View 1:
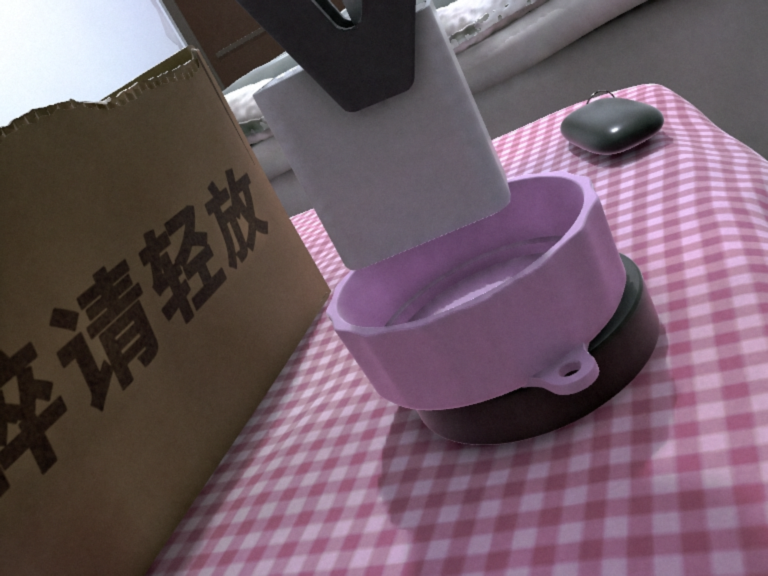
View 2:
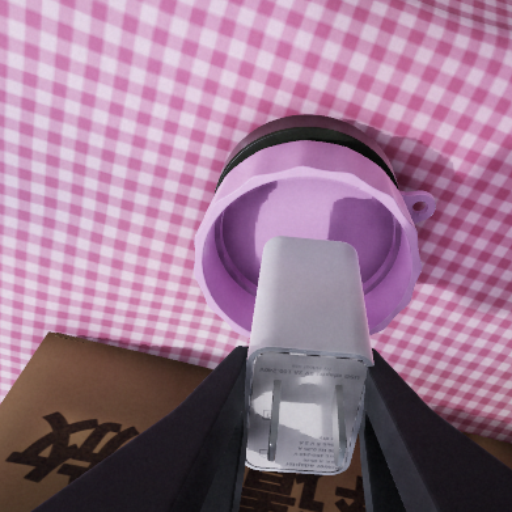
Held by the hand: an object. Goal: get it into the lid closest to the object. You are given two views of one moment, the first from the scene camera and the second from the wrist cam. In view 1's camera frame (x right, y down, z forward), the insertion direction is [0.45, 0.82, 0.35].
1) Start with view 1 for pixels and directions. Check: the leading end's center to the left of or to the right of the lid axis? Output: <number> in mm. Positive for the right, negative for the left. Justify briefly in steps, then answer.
Leading end at (428, 223), lid at (454, 246)
Gap along the axis ≈ 7.7 mm
Pushed straight in, it lands at (442, 251)
Its miss has a component of 12.3 px to the left
Scale that way ≈ 4.26 px/mm
Offset = 12.3 / 4.26 = 2.9 mm
=> -2.9
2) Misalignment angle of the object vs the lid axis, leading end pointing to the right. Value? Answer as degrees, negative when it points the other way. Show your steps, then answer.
Leading end at (428, 223)
50 mm back along its center line: (329, 16)
If it were straight, that would be at (325, 19)
The difference has a component of 4.8 px to the right
At about 4.84 px/mm, that's 4.8 / 4.84 = 1.0 mm
Its rear end leans asin(1.0 / 50) = 1° that way, so its leading end points to the left
=> -1
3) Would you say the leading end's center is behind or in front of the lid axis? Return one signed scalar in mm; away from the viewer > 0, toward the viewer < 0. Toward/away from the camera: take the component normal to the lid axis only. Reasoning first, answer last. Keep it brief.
View 1: leading end at (428, 223), lid at (454, 246)
View 2: leading end at (304, 294), lid at (307, 271)
Let g be the gap along the axis, d the offset away from view 1's camera, and s the offset to the right in view 1
s ≈ -2.9 mm
In view 1 it looks 7.5 mm out along the axis: 0.94 g + 0.35 d = 7.5
In view 2 it looks -0.6 mm across the axis (right is positive): -1.0 d - 0.08 s = -0.6
Solving: g = 7.7 mm, d = 0.8 mm
=> 0.8
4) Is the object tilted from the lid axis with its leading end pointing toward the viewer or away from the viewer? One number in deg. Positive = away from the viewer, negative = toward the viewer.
1
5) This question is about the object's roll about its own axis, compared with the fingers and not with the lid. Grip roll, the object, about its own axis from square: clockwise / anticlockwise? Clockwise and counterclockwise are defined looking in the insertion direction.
clockwise
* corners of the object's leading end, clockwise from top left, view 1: (358, 235), (506, 172), (515, 208), (345, 278)
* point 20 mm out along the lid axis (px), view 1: (417, 172)
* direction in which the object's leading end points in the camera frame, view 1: [0.44, 0.82, 0.36]
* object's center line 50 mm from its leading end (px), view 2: (302, 442)
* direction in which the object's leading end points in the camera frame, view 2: [0.00, -0.54, 0.84]
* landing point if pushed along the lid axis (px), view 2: (304, 279)
